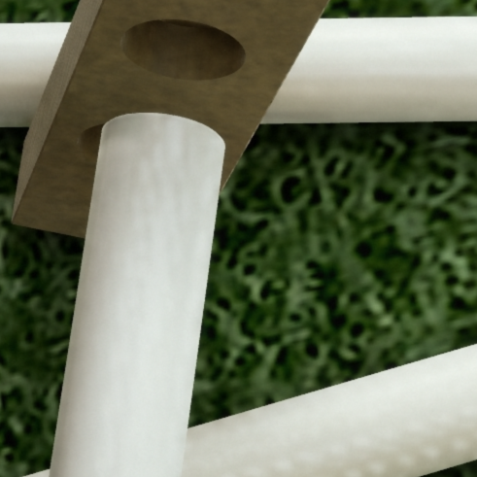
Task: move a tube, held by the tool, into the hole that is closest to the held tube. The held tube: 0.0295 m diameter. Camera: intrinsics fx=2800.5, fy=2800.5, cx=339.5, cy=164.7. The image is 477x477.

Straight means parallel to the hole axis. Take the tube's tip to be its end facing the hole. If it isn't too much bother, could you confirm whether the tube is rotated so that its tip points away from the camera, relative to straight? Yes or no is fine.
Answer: No
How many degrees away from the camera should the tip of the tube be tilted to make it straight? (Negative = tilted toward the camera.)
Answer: 3.1°
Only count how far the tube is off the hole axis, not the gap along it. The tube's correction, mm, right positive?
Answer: 1.8 mm
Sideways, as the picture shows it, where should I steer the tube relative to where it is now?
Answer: Further right
